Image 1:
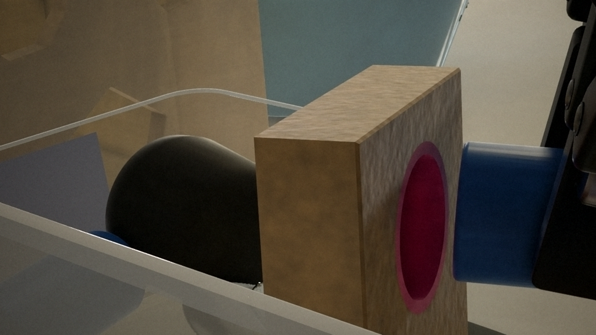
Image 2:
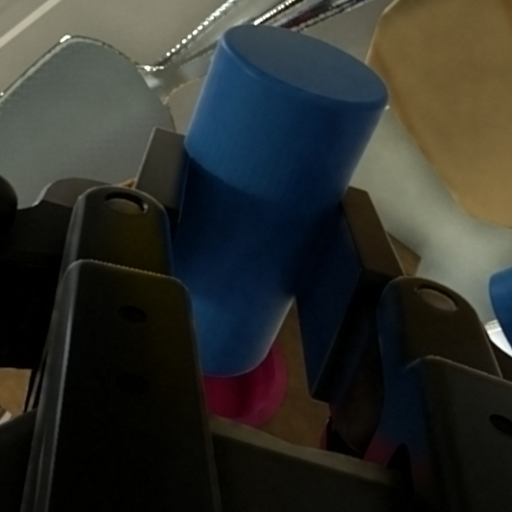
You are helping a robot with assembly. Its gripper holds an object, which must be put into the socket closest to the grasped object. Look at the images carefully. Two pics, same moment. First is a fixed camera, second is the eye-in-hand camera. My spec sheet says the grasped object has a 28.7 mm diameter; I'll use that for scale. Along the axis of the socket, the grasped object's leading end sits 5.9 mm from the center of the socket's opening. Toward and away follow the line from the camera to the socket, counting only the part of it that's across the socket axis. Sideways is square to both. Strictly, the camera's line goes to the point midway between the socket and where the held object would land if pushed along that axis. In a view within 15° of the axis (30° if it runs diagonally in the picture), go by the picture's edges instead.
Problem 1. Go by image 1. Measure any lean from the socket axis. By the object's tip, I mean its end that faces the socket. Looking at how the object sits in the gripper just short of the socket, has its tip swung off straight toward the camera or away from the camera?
Its tip has swung 14° toward the camera.
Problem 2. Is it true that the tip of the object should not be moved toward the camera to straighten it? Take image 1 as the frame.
Yes
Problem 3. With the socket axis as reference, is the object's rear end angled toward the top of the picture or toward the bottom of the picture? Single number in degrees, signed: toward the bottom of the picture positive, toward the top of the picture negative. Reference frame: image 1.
+1
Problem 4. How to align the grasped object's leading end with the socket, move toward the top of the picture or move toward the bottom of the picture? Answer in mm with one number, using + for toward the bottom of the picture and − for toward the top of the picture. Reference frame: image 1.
+3.9
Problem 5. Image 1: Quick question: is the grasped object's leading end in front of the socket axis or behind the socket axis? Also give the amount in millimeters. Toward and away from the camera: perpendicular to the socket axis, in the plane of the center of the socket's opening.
Behind, 4.1 mm
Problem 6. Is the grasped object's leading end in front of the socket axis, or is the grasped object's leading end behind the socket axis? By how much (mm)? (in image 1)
Behind, 4.1 mm
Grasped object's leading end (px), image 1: (458, 210)
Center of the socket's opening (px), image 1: (423, 227)
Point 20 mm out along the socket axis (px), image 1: (519, 234)
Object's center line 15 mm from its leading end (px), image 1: (532, 217)
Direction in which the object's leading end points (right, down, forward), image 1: [-0.99, -0.08, 0.15]
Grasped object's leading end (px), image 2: (198, 322)
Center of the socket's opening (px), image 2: (210, 347)
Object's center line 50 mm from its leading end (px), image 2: (289, 101)
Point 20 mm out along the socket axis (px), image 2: (259, 290)
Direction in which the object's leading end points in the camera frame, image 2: [-0.29, 0.84, 0.46]
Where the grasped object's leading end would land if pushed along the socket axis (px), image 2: (185, 338)
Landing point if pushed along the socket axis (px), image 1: (430, 209)
